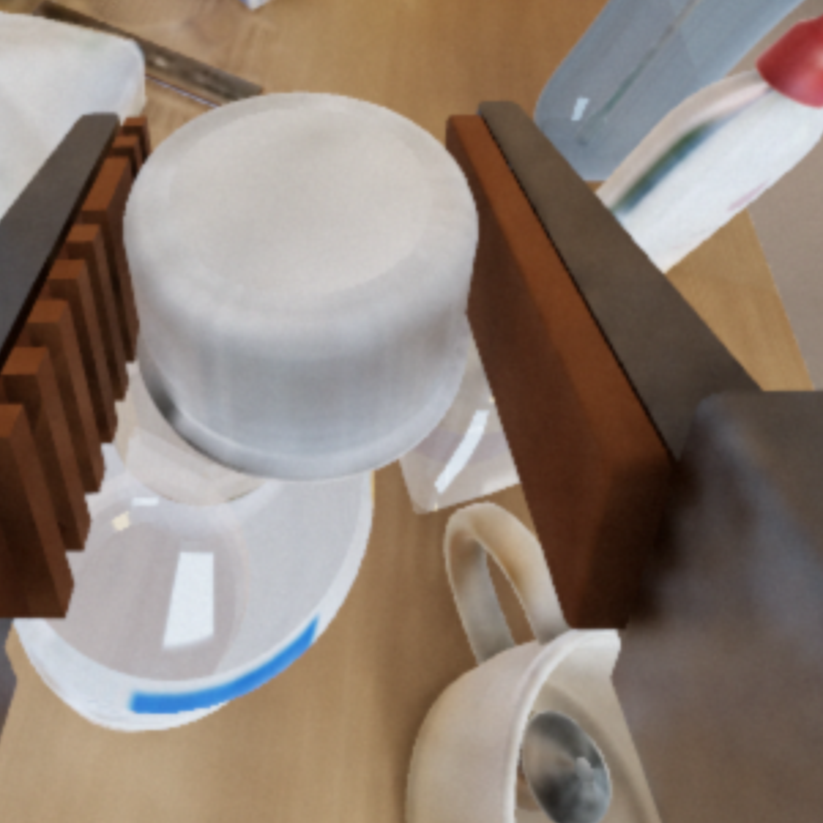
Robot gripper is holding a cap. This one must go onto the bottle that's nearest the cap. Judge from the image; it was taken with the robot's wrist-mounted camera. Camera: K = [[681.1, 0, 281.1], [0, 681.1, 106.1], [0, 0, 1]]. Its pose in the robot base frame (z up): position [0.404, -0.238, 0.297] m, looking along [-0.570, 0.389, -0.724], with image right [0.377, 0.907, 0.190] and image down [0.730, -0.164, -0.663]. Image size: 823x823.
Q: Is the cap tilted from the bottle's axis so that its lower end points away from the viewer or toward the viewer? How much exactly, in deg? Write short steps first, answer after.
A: If it were straight, the cap would be seen about 28° from end-on
It's seen about 35° from end-on
Its top leans 35 - 28 = 7° away from the viewer, so its lower end points toward the viewer
Answer: 7° toward

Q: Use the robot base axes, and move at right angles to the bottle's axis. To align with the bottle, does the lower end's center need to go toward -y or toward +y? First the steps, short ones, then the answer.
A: Move to the right ≈ -6.3 mm, along [0.66, 0.75, 0.00]
Move away from the viewer ≈ 0.5 mm, along [-0.75, 0.66, 0.00]
y: -6.3 × 0.75 + 0.5 × 0.66 = -4.4 mm
Answer: -y

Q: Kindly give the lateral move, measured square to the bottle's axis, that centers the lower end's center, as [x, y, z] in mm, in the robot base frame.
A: [-4.6, -4.4, 0.0]

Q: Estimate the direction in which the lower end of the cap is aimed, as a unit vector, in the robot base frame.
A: [0.24, 0.13, -0.96]

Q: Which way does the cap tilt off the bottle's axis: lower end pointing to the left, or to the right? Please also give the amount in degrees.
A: 15° right

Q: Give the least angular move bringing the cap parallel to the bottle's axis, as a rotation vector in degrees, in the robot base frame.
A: [-7, 14, 0]

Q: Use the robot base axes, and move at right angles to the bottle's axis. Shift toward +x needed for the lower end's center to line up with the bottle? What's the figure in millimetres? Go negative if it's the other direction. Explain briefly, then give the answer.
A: Move to the right ≈ -6.3 mm, along [0.66, 0.75, 0.00]
Move away from the viewer ≈ 0.5 mm, along [-0.75, 0.66, 0.00]
x: -6.3 × 0.66 + 0.5 × -0.75 = -4.5 mm
Answer: -4.5

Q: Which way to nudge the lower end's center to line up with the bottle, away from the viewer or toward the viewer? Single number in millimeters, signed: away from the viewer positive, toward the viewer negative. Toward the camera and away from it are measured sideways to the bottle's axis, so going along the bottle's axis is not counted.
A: 0.5
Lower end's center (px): (300, 317)
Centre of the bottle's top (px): (217, 361)
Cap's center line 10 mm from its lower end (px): (299, 246)
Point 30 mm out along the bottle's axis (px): (261, 218)
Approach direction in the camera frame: [-0.19, 0.66, 0.72]
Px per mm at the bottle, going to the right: 8.8
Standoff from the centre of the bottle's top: 18.0 mm
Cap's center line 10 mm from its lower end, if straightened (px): (325, 265)
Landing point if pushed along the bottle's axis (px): (267, 387)
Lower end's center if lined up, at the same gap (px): (240, 287)
